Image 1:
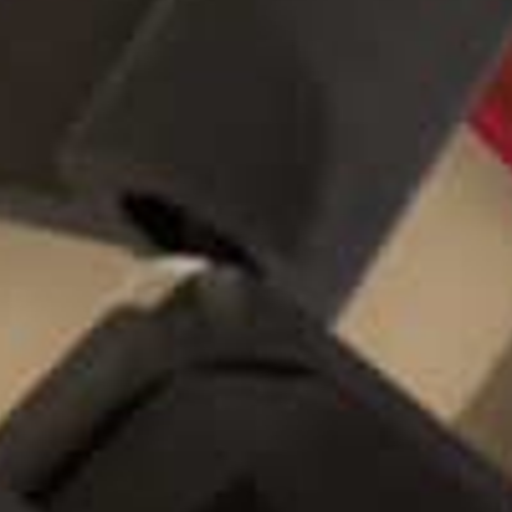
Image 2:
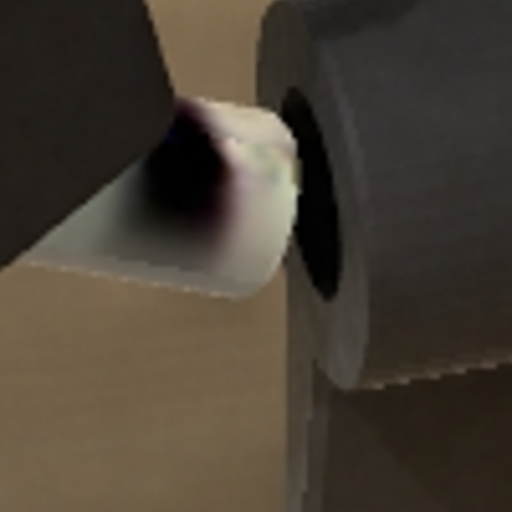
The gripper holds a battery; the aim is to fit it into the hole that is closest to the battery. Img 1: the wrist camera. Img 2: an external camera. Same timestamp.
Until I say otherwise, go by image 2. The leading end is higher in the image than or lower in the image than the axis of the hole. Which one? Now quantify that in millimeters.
1 mm lower
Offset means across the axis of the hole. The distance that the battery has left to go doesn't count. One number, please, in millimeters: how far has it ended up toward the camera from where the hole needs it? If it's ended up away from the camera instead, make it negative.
+3 mm
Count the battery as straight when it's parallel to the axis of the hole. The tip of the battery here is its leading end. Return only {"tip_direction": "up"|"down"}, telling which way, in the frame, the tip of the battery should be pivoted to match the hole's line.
{"tip_direction": "up"}
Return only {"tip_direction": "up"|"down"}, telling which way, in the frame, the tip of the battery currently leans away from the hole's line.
{"tip_direction": "down"}
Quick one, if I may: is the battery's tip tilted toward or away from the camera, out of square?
Away
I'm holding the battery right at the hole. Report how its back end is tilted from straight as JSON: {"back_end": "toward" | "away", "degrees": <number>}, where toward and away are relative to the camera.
{"back_end": "toward", "degrees": 10}
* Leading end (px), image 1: (207, 294)
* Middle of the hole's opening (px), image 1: (193, 244)
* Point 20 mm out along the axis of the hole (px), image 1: (35, 488)
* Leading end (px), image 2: (280, 209)
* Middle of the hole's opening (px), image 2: (310, 194)
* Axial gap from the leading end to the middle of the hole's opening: 2 mm
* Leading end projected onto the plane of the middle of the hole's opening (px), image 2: (322, 202)
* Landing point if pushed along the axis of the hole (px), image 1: (226, 265)
